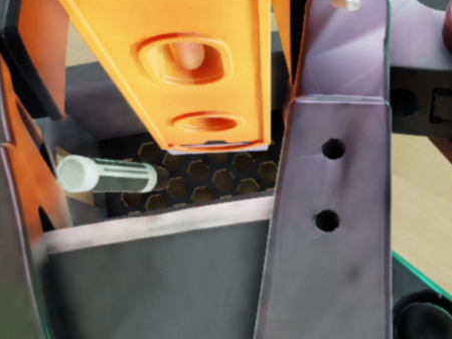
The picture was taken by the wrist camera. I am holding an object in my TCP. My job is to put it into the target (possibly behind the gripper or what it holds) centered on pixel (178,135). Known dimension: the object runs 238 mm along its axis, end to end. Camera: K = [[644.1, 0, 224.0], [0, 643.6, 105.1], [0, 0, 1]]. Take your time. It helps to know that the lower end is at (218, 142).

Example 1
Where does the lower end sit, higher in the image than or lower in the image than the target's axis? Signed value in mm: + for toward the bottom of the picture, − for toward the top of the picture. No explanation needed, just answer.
7.3
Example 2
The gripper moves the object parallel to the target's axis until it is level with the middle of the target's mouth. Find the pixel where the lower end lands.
(219, 150)
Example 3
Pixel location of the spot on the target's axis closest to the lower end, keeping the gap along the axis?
(174, 126)
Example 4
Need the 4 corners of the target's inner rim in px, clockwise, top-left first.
(39, 91), (296, 47), (324, 181), (53, 227)
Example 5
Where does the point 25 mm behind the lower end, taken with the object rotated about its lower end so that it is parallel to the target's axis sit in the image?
(215, 131)
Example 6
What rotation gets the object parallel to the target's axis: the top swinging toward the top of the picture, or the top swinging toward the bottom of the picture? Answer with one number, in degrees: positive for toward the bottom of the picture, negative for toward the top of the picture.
1.4
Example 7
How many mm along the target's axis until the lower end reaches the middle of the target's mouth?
Hard to tell when looking along the axis: probably 14 to 45 mm. A look from the side would help.
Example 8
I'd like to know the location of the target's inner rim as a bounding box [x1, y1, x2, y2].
[39, 47, 324, 227]
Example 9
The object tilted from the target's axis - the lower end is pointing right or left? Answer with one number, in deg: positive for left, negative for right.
-0.9
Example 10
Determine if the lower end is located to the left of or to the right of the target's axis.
right
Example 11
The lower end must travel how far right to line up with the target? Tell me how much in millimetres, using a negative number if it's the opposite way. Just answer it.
-19.2
